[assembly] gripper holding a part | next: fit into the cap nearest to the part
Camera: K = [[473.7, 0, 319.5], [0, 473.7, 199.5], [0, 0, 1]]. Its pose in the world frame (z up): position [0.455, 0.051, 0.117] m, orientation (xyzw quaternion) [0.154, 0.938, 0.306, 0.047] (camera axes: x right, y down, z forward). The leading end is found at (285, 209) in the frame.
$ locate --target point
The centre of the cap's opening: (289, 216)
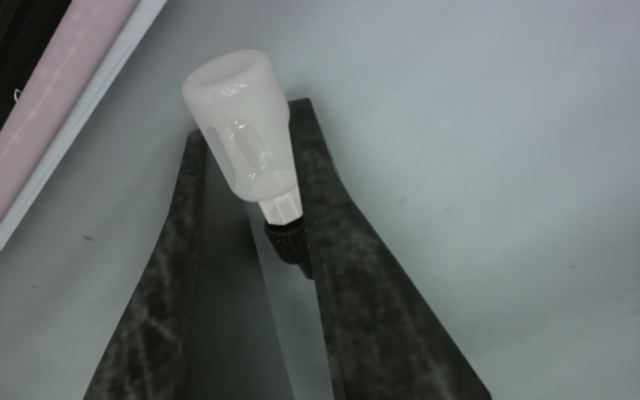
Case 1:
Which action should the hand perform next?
Swing the part's rear end 3° away from the camera, pivoting on its leading end. Shift the part 6 mm away from the camera. Then guide it straight in.

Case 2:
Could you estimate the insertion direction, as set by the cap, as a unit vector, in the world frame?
[0.00, 1.00, 0.00]

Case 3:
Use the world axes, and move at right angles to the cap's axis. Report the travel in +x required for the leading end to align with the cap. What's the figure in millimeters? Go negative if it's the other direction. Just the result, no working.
+2

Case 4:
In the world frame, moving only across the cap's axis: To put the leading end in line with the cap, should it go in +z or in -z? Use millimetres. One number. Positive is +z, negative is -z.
-6

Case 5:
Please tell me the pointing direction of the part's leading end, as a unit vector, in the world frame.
[0.03, 1.00, -0.04]

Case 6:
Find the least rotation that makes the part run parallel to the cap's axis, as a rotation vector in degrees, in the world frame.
[2, 0, 2]
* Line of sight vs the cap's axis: 56°
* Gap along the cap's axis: 7 mm
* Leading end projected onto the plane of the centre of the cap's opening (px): (294, 227)
